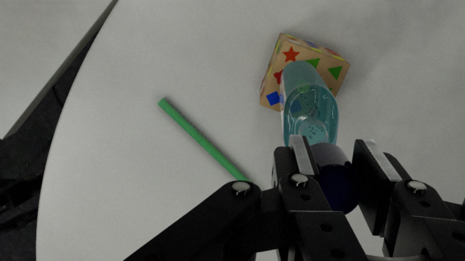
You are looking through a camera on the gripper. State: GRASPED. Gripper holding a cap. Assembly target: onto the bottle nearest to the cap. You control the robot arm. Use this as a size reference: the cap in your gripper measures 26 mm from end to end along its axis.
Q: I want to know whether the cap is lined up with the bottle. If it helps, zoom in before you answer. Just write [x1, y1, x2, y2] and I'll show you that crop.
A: [240, 70, 380, 210]
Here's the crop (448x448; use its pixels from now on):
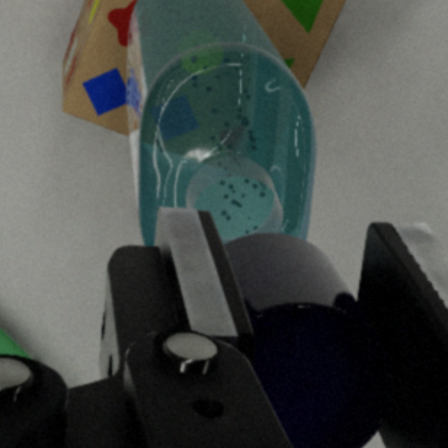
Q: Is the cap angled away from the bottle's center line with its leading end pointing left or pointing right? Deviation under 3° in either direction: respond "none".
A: none
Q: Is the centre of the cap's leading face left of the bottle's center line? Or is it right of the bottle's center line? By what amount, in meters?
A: left, 0.0001 m
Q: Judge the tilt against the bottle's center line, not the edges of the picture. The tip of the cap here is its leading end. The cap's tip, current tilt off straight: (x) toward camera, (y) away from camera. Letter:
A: y
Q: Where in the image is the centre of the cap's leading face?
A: (264, 306)
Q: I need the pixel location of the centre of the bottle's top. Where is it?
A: (232, 198)
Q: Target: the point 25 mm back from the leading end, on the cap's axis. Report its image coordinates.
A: (294, 387)
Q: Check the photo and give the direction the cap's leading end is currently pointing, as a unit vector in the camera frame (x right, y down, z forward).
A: [0.08, -0.31, 0.95]
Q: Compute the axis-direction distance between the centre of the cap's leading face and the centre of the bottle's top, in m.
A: 0.0432 m
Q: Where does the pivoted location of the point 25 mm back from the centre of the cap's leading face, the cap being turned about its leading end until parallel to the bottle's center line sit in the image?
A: (291, 394)
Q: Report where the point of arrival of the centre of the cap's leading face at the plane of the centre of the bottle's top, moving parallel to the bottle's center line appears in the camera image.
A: (232, 199)
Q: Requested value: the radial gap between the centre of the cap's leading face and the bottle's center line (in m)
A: 0.0001 m
